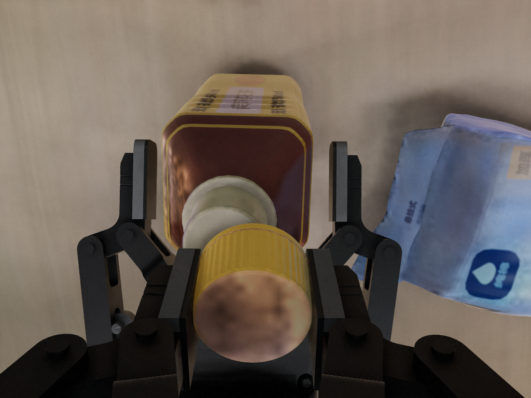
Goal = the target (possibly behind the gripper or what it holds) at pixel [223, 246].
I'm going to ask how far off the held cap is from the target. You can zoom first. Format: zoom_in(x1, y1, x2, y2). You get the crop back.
zoom_in(140, 120, 360, 340)
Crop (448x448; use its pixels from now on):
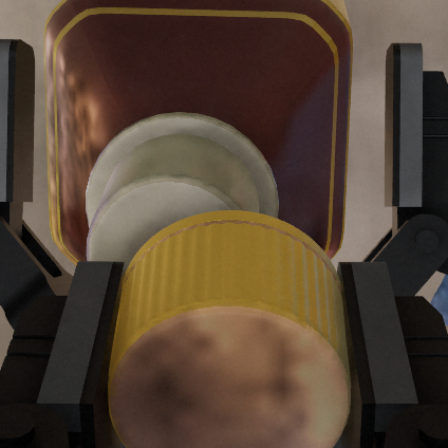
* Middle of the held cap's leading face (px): (231, 305)
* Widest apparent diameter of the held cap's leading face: 224 px
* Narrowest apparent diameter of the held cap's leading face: 184 px
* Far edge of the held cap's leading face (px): (215, 393)
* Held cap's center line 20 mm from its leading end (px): (229, 395)
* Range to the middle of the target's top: 18.3 cm
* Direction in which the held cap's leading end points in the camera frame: [0.00, -0.47, 0.88]
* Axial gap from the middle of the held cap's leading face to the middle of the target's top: 8 mm
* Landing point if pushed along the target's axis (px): (233, 283)
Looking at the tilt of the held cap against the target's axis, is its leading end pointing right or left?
Left
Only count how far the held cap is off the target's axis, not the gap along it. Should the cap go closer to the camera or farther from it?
Closer
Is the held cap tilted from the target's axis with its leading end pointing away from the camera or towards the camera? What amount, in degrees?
Towards, 10 degrees
